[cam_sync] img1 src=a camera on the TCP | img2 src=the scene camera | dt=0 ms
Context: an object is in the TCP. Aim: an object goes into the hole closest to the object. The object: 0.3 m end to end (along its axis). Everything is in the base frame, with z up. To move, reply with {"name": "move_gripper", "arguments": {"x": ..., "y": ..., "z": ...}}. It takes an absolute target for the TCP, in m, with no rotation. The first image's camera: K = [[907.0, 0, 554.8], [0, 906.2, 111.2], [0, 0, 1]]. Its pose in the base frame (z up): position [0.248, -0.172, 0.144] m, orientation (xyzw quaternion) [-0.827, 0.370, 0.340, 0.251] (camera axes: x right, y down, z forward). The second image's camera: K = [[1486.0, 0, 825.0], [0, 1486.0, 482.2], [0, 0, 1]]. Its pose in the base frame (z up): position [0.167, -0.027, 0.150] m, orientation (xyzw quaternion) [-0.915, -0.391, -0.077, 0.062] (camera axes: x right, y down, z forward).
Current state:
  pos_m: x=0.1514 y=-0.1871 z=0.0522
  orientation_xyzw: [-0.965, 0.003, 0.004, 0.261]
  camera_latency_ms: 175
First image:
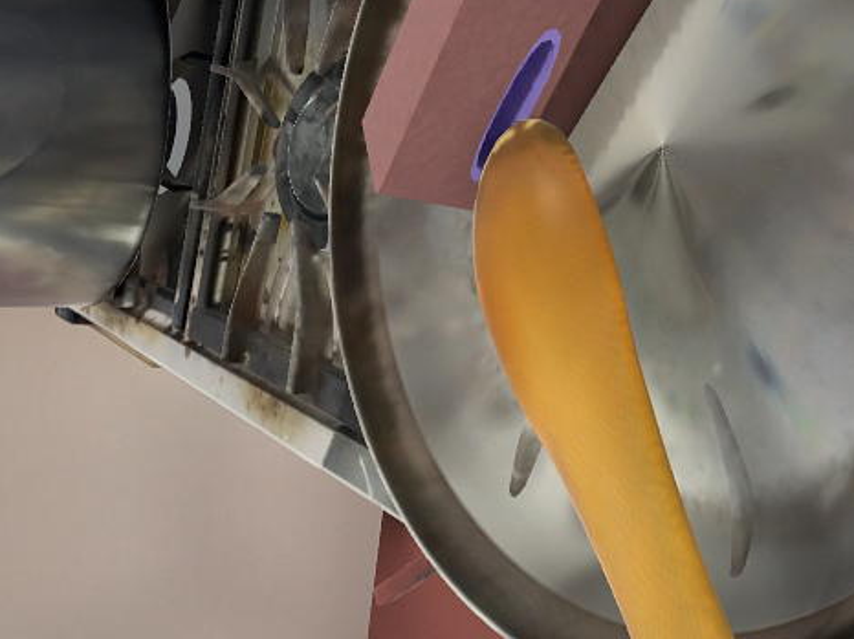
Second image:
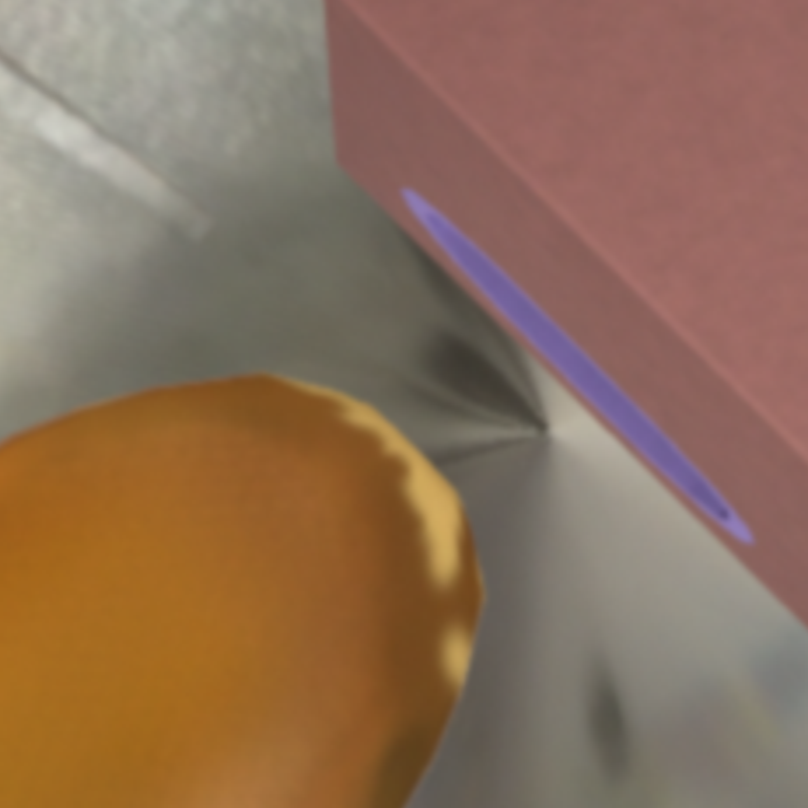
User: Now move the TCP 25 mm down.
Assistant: {"name": "move_gripper", "arguments": {"x": 0.1514, "y": -0.1871, "z": 0.0272}}
